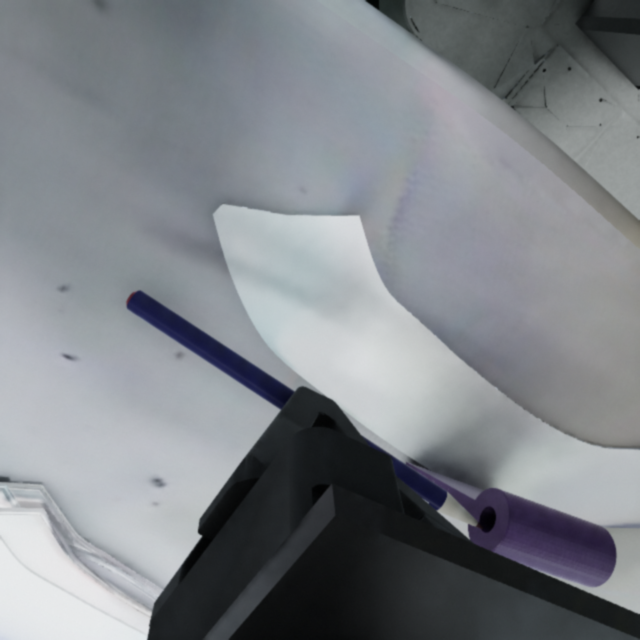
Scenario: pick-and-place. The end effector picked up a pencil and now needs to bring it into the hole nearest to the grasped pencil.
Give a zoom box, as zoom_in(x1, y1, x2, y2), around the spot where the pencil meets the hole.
zoom_in(420, 470, 550, 600)
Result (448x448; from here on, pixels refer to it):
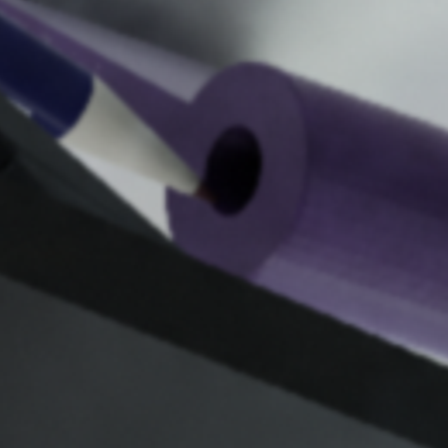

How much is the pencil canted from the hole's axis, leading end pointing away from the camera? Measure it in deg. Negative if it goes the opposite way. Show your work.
If it were straight, the pencil would be seen about 54° from end-on
It's seen about 63° from end-on
Its back end leans 63 - 54 = 9° away from the camera, so its leading end points toward the camera
Final answer: -9

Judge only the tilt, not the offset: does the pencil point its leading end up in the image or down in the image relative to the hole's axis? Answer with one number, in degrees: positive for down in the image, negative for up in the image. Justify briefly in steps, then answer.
Leading end at (217, 201)
20 mm back along its center line: (50, 92)
If it were straight, that would be at (46, 144)
The difference has a component of 50.6 px up in the image
At about 10.68 px/mm, that's 50.6 / 10.68 = 4.7 mm
Its back end leans asin(4.7 / 20) = 14° that way, so its leading end points down in the image
Final answer: +14

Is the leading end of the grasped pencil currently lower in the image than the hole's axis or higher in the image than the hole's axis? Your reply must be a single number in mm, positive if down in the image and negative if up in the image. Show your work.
Leading end at (217, 201), hole at (232, 170)
Gap along the axis ≈ 0.5 mm
Pushed straight in, it lands at (221, 203)
Its miss has a component of 34.7 px down in the image
Scale that way ≈ 10.51 px/mm
Offset = 34.7 / 10.51 = 3.3 mm
Final answer: +3.3
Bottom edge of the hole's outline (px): (221, 215)
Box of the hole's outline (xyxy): [204, 125, 261, 216]
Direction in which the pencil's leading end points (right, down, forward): [0.83, 0.55, 0.05]
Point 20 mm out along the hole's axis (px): (62, 111)
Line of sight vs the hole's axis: 54°
